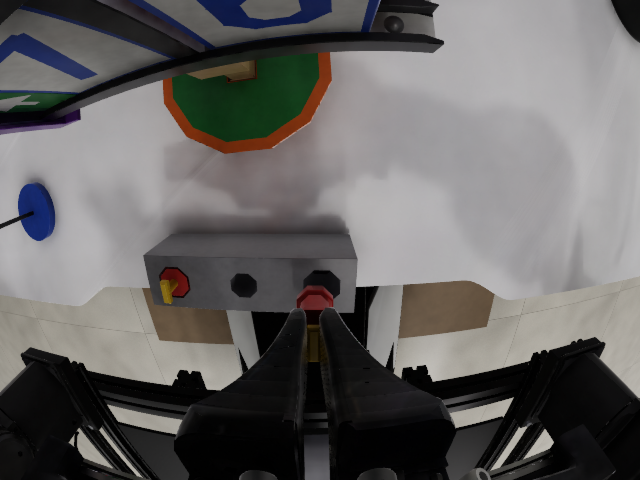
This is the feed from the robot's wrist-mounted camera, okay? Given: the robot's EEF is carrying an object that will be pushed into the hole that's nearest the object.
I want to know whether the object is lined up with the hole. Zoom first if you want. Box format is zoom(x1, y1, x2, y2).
zoom(210, 200, 430, 420)
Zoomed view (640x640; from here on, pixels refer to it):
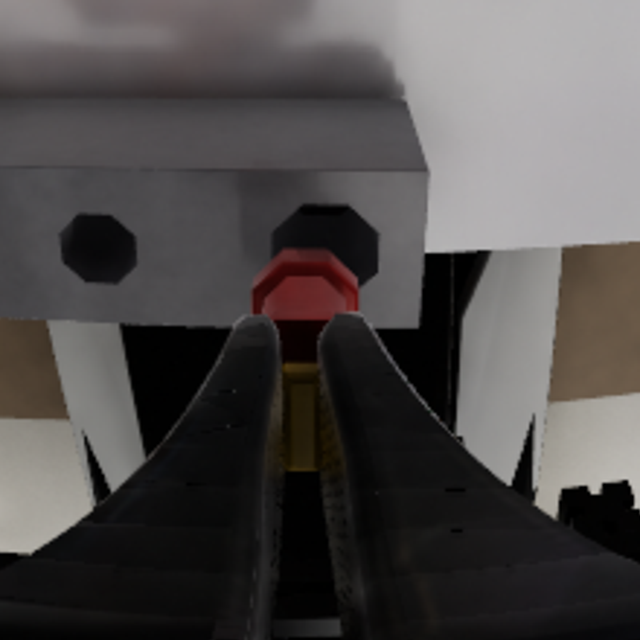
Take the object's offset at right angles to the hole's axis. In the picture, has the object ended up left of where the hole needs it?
Yes
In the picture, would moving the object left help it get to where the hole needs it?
No
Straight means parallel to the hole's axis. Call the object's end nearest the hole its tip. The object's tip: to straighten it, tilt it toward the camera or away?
Toward, by 13°.
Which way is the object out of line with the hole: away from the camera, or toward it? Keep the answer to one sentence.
It is out of line away from the camera.
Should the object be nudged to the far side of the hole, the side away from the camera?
No
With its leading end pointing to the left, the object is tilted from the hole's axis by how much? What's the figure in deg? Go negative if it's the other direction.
0
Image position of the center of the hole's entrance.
(324, 253)
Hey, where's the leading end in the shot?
(305, 296)
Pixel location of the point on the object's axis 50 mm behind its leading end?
(302, 411)
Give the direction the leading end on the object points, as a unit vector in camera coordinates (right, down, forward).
[-0.01, -0.11, 0.99]
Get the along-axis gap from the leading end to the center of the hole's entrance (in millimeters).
13.9 mm
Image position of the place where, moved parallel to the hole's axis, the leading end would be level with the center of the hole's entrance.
(305, 261)
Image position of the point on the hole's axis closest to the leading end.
(325, 288)
